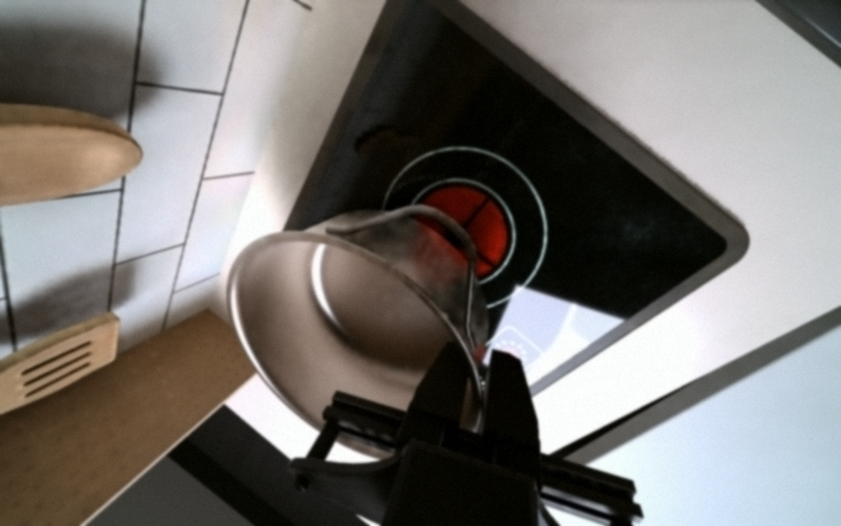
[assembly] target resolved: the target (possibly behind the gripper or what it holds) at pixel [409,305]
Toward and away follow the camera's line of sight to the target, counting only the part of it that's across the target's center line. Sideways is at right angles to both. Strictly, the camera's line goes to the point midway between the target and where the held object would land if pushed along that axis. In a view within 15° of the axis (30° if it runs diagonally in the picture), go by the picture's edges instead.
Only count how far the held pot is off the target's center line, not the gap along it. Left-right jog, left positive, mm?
-9.7 mm
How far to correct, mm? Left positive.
-9.7 mm
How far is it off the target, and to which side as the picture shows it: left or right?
9.7 mm to the left
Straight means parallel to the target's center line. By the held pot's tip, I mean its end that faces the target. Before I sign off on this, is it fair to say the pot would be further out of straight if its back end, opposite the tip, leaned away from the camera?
Yes
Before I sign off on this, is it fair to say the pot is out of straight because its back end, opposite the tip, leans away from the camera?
Yes
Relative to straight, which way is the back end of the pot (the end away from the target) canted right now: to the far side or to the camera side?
Far side
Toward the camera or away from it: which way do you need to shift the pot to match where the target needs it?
Away
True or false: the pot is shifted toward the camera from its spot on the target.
True
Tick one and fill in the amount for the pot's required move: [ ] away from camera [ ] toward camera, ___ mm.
Away from camera, 11.3 mm
